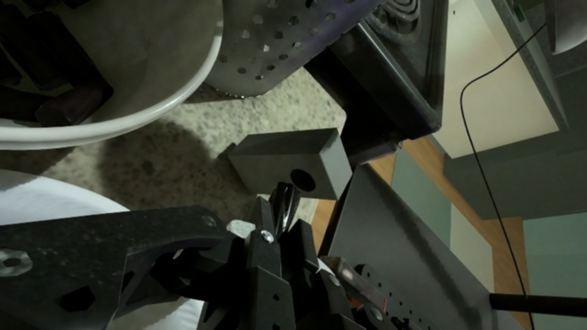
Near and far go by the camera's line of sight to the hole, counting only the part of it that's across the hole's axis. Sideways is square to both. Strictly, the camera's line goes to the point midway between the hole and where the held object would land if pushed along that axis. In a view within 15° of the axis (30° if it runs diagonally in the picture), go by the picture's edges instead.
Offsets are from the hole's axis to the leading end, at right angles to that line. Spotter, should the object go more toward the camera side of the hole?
No

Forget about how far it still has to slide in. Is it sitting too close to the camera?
Yes

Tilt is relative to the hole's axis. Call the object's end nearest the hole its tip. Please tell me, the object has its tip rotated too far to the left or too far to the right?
Too far to the left.
